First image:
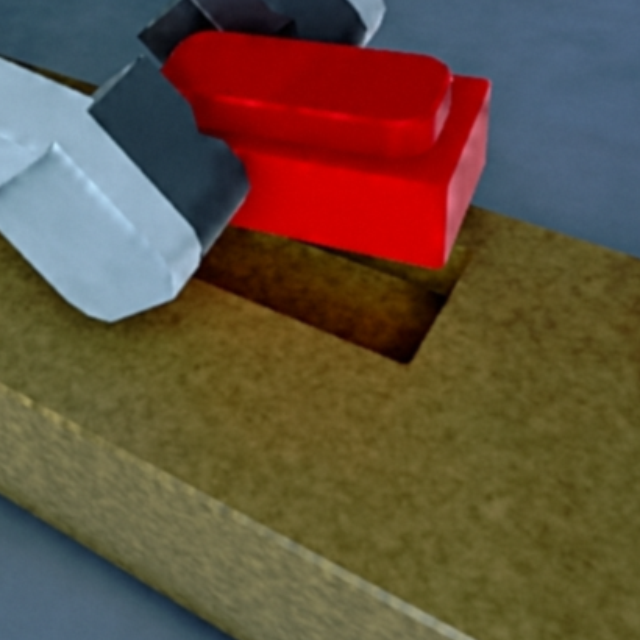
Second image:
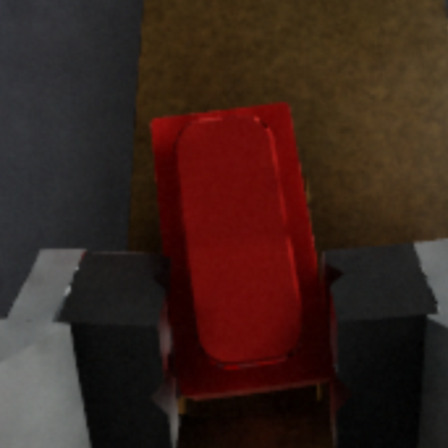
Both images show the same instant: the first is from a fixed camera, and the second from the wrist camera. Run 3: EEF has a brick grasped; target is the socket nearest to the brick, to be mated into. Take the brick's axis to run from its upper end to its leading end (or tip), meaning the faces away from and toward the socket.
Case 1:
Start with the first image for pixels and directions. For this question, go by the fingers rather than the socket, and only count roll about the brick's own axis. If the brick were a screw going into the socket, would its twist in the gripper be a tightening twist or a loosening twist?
It would be a loosening twist of 6 degrees.
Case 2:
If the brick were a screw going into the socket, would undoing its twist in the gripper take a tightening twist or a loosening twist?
It would take a tightening twist of 6 degrees.
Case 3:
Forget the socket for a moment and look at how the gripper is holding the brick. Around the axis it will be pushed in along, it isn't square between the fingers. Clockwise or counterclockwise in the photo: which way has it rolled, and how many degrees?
counterclockwise, 6 degrees
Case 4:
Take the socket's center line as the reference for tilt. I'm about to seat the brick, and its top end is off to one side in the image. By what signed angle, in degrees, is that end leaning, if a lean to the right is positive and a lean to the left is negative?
-4°
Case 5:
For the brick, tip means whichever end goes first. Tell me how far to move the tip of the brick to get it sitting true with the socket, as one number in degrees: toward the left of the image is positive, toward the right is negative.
4°
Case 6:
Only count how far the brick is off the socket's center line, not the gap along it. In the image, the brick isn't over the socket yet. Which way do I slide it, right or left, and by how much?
Left, 0.7 mm
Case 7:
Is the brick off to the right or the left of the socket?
It's off to the right.
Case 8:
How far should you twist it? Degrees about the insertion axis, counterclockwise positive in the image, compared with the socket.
-7
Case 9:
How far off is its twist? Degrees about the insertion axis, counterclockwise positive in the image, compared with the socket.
+7
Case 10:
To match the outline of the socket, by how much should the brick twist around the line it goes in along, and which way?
Clockwise, 7°.
